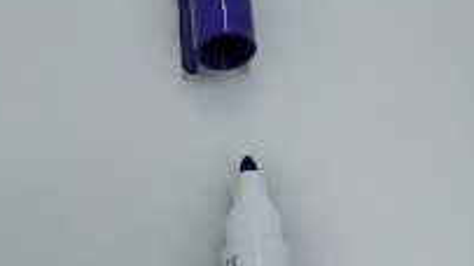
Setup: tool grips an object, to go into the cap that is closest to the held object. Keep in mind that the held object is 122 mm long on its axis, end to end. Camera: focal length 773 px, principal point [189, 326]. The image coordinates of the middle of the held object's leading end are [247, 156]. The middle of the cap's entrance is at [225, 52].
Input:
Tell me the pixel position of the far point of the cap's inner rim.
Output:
[227, 68]
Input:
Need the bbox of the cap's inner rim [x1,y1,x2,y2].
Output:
[199, 34, 251, 68]
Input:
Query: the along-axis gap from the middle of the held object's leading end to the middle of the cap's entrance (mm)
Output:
28 mm
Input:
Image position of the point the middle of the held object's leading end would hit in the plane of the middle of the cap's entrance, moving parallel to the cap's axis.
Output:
[237, 58]
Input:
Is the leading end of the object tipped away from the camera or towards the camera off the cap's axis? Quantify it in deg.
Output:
Away, 12°
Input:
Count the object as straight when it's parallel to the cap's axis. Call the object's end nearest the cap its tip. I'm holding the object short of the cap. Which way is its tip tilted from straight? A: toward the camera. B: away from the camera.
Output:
B
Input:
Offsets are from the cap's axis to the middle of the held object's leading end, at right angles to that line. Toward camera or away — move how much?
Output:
3 mm toward the camera.
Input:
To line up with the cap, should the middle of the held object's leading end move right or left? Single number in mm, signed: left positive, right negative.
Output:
3
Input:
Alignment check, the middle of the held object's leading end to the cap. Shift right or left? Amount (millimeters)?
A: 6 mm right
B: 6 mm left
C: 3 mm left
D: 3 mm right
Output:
C
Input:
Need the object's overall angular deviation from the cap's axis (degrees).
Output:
12°
